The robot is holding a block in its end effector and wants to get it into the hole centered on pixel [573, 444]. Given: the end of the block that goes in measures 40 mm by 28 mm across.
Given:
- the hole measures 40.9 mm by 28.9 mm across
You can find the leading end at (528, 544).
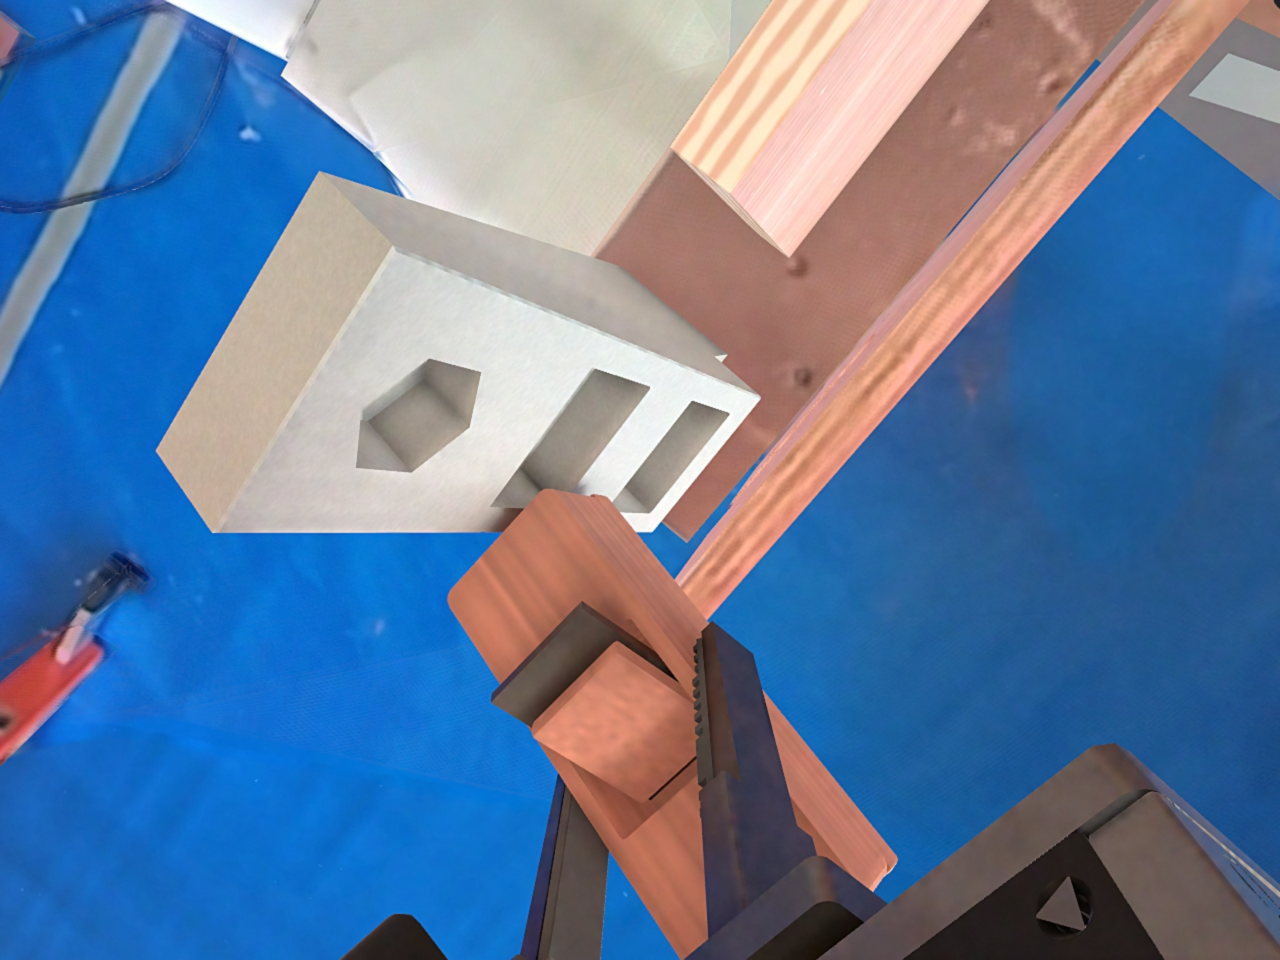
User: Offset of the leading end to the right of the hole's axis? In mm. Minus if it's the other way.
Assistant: -24.8
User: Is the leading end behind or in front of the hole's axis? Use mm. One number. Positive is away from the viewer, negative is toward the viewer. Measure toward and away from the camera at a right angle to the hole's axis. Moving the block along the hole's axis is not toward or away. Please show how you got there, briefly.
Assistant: Leading end at (528, 544), hole at (573, 444)
Gap along the axis ≈ 4.1 mm
Pushed straight in, it lands at (518, 533)
Its miss has a component of 27.7 px away from the viewer
Scale that way ≈ 1.79 px/mm
Offset = 27.7 / 1.79 = 15.5 mm
Answer: 15.5
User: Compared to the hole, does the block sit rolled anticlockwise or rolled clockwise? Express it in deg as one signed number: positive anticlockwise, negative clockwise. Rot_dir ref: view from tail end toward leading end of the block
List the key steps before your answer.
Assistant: Across its leading end, its midline runs from (479, 597) to (579, 489)
Matched to the hole, that would run from (481, 597) to (577, 488)
So it's rolled about 3° clockwise
Answer: -3
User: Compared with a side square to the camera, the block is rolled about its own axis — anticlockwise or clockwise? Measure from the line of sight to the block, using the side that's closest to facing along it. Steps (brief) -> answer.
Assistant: Across its leading end, its midline runs from (479, 597) to (579, 489)
Square to the camera, that would run from (462, 592) to (591, 498)
So it's rolled about 26° anticlockwise
Answer: Anticlockwise
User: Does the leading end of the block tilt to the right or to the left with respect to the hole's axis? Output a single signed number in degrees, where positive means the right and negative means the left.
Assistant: 5
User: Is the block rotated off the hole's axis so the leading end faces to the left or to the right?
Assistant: Right
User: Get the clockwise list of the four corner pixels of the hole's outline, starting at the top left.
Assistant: (592, 367), (651, 387), (557, 509), (489, 507)
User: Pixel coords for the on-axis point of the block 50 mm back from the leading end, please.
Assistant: (645, 704)
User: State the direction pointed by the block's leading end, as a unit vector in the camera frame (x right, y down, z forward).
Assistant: [-0.59, -0.70, 0.40]
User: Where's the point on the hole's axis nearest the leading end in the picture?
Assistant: (584, 455)
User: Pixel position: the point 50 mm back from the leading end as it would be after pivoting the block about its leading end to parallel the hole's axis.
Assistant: (659, 692)
